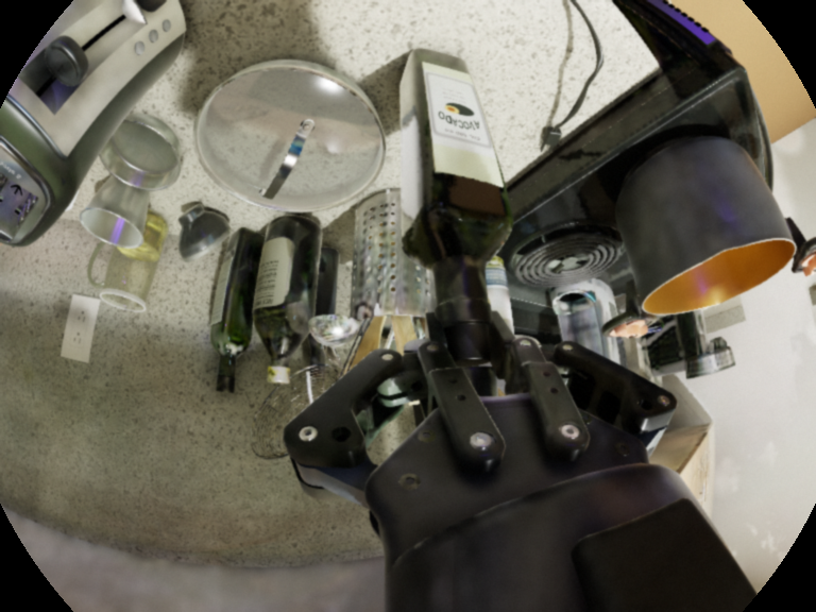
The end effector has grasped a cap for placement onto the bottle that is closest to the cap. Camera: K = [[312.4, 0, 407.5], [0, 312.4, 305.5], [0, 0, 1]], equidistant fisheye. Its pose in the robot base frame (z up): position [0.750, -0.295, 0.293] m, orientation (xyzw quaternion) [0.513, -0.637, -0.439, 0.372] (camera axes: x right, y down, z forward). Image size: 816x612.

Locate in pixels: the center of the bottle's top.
(466, 363)

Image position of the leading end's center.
(466, 370)

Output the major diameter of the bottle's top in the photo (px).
48 px

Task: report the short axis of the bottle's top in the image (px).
7 px

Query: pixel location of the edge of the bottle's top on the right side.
(491, 361)

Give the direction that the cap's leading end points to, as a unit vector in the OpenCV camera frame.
[-0.02, -0.94, 0.33]

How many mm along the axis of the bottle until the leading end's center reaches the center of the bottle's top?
3.3 mm

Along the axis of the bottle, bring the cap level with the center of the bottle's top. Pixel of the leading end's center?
(466, 363)

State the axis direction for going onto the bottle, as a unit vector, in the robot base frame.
[0.00, 0.00, -1.00]

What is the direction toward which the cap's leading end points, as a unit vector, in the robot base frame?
[0.00, -0.01, -1.00]

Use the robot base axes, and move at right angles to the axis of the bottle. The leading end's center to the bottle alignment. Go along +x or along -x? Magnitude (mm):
Hard to tell from this view: somewhere between 5.0 mm -x and 10.0 mm +x. I'd look again from closer, or from another side.

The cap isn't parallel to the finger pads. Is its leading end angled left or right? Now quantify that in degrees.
Hard to tell from this view: somewhere between 40.0 deg left and 14.0 deg right. I'd look again from closer, or from another side.

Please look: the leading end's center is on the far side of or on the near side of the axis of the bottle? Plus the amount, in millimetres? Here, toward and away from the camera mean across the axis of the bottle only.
Unclear from this view: probably between 7.0 mm to the near side and 9.0 mm to the far side. I'd look again from closer, or from another side.

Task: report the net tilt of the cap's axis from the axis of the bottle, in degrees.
0.3 deg
